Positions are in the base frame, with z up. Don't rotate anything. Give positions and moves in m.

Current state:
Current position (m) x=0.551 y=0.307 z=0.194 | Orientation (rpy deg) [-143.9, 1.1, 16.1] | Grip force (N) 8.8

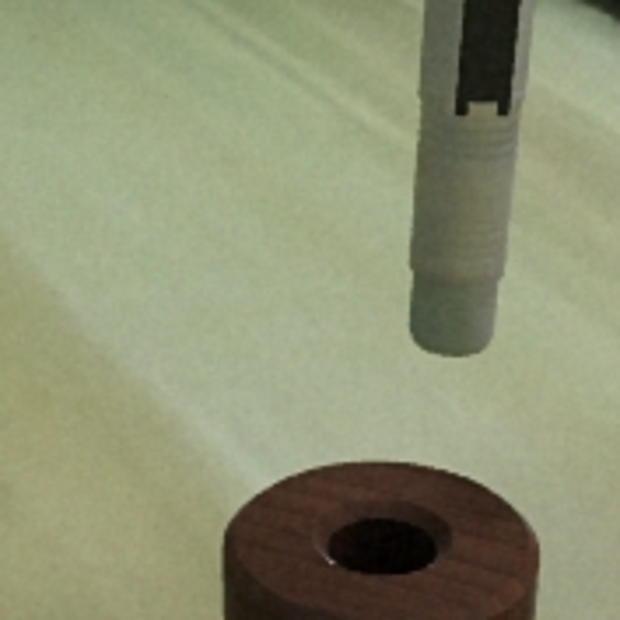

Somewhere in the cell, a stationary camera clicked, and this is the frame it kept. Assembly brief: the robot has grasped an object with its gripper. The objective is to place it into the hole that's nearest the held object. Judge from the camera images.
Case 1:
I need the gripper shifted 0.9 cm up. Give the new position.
x=0.551 y=0.307 z=0.203

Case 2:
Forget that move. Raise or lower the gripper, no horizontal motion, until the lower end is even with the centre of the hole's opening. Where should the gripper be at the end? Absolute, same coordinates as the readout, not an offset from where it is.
x=0.551 y=0.307 z=0.177
